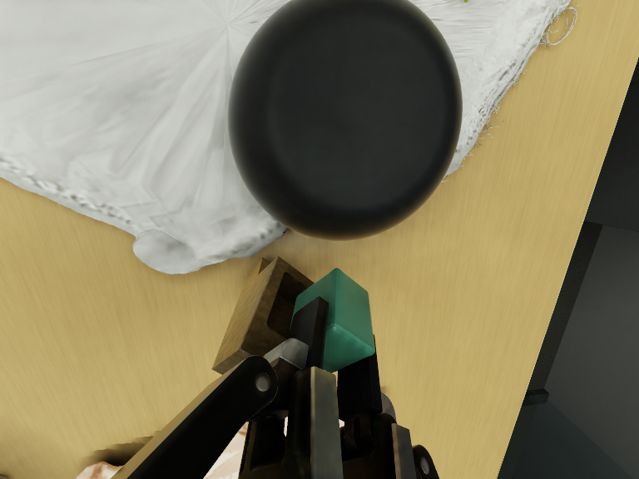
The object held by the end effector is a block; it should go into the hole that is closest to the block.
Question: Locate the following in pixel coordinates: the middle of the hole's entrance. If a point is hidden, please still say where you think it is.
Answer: (297, 308)
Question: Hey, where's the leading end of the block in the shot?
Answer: (308, 333)
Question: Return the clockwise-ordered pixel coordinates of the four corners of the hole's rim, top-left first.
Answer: (284, 270), (320, 296), (311, 354), (265, 325)
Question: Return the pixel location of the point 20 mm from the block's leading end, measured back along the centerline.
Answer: (331, 319)
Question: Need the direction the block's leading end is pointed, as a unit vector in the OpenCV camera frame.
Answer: [-0.68, 0.57, 0.46]
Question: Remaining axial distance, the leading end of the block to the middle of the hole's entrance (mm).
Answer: 1.7 mm
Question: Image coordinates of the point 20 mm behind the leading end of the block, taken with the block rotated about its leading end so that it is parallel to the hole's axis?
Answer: (331, 319)
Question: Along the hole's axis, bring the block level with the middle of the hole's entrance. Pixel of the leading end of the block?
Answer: (306, 334)
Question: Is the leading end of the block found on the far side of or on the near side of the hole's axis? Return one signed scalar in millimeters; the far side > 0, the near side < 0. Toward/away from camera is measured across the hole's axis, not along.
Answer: -4.7
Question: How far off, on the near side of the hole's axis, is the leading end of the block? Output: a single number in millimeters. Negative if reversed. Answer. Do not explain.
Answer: 4.7
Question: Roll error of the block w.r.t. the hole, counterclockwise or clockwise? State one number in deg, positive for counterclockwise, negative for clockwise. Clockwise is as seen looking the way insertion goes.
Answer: 2
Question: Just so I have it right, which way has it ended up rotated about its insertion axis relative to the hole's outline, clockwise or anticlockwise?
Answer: Anticlockwise
